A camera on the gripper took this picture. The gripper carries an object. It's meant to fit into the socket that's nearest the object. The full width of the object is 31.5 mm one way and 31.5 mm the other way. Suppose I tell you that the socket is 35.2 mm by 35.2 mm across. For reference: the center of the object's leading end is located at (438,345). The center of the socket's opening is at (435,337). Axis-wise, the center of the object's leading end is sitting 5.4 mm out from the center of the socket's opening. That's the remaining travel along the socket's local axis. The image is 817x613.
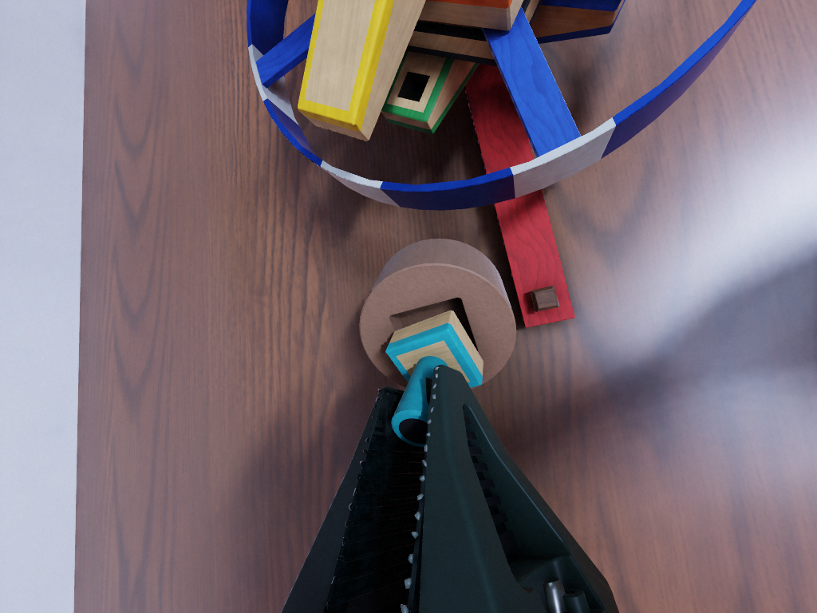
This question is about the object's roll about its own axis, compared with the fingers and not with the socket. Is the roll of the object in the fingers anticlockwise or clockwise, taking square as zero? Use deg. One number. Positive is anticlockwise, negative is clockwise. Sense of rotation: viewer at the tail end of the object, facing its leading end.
-6
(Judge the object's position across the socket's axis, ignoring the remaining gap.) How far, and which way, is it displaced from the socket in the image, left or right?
1.9 mm right
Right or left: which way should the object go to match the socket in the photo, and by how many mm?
Left, 1.9 mm
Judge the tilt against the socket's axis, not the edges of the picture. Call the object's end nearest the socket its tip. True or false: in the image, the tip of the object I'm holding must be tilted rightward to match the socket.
False
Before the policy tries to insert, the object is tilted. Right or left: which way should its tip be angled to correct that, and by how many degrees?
Left, 6 degrees
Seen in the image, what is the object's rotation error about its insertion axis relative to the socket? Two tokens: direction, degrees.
anticlockwise 11
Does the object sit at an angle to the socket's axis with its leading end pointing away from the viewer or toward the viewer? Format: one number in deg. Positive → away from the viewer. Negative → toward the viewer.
-4
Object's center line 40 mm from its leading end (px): (421,414)
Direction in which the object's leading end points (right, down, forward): [0.24, -0.52, 0.82]
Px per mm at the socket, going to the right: 2.1
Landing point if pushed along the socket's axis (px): (439,339)
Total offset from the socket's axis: 2.1 mm
